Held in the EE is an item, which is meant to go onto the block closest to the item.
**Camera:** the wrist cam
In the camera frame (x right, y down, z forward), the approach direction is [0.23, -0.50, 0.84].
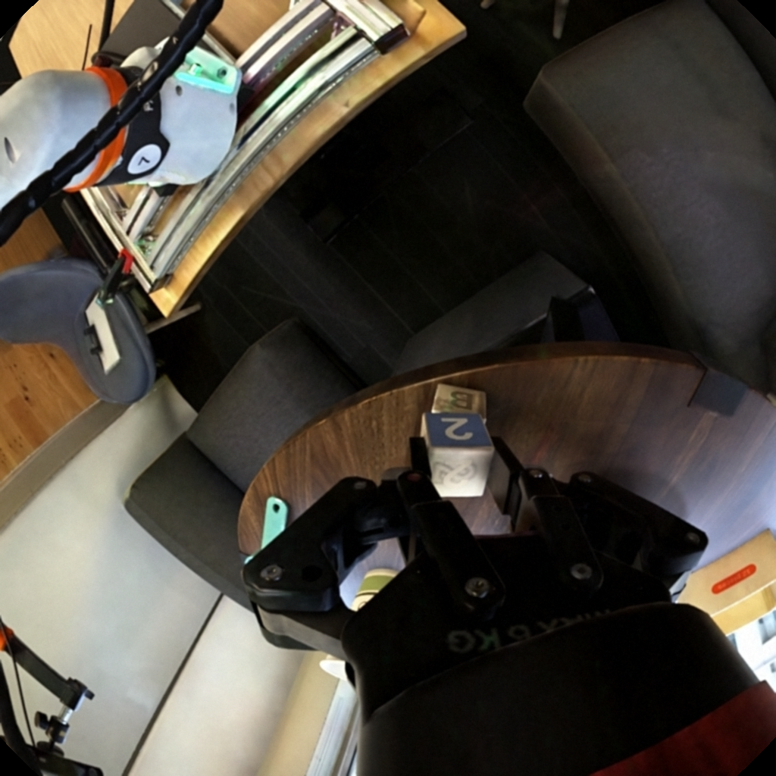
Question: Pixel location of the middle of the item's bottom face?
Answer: [448, 436]
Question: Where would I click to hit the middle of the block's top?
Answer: [454, 435]
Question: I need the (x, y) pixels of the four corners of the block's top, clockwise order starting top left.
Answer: [432, 409], [486, 419], [474, 459], [424, 450]
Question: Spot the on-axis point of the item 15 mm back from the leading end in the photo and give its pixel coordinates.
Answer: [453, 454]
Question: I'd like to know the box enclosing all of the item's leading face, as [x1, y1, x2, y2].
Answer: [417, 411, 480, 458]
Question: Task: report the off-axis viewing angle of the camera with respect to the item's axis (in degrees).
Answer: 37
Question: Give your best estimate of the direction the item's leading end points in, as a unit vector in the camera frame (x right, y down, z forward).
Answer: [0.00, -0.46, 0.89]
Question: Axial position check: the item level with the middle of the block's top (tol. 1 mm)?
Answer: no
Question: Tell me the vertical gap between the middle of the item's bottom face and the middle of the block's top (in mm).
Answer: 13.1
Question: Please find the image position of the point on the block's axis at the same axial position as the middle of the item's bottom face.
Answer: [452, 450]
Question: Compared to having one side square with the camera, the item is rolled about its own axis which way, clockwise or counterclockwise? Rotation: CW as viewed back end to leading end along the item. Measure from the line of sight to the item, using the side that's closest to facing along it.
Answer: clockwise
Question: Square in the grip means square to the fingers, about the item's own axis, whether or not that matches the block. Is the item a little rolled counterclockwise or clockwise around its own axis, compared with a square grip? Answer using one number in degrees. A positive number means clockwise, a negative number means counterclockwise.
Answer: 1
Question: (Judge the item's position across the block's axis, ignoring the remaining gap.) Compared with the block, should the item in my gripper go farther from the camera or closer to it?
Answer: It should go farther from the camera.
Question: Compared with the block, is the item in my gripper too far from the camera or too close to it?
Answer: It's too close to the camera.
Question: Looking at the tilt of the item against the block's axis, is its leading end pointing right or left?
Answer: left
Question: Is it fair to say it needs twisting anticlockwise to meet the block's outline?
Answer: No
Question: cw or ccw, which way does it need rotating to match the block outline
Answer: cw
